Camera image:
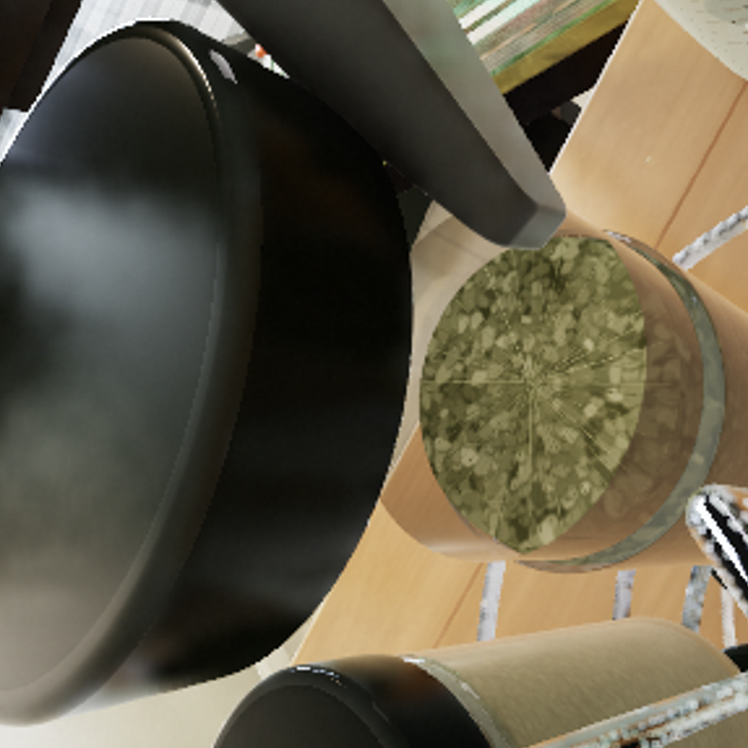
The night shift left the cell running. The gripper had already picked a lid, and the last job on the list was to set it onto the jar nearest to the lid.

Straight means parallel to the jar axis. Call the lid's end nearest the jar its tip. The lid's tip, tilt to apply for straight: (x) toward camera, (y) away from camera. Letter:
x
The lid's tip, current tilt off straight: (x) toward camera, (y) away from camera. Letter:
y
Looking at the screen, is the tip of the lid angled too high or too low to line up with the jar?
Too high
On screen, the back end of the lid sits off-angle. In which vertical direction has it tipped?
Down
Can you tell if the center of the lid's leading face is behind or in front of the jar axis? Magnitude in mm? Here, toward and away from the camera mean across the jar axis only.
behind, 1.2 mm
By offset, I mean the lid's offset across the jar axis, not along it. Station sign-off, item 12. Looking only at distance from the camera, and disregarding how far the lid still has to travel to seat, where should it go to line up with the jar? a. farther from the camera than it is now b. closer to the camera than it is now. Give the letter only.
b
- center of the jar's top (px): [530, 382]
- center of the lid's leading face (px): [202, 357]
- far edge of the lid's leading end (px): [86, 320]
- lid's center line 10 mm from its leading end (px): [70, 338]
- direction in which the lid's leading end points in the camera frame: [0.62, 0.22, 0.75]
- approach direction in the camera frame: [0.65, 0.28, 0.70]
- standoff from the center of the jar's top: 41.8 mm
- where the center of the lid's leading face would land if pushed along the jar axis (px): [512, 424]
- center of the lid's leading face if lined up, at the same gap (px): [230, 291]
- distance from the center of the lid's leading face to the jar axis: 5.7 mm
